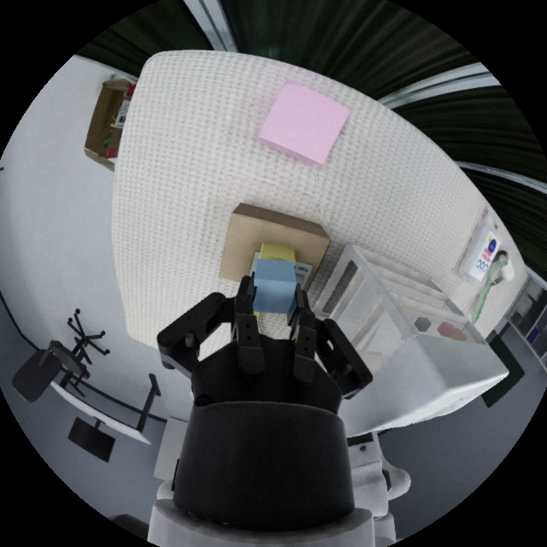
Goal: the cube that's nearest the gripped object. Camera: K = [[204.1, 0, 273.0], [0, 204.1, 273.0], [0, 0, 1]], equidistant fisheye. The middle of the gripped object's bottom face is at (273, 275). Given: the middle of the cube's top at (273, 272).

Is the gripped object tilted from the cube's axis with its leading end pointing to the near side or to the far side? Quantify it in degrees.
1.4° to the near side

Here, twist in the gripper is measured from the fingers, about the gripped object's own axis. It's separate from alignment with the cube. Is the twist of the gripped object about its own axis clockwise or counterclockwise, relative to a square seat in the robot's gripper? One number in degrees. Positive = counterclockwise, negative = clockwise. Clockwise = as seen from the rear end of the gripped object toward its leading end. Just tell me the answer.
+10.8

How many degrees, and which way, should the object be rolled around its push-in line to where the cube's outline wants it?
11.2° clockwise.

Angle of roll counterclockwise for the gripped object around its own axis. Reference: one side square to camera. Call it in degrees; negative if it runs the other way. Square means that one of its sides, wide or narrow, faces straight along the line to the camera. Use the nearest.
-5.5

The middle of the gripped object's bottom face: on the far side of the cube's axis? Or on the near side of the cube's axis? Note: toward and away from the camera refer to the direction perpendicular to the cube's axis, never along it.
near side

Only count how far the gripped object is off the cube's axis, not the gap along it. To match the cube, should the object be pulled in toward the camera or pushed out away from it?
Pushed out
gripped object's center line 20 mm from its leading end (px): (273, 287)
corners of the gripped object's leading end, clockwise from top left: (257, 258), (293, 261), (288, 290), (255, 288)
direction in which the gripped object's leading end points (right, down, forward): [0.00, -0.52, 0.85]
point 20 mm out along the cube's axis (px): (273, 283)
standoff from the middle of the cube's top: 8.5 mm
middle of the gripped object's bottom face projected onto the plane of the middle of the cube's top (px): (273, 270)
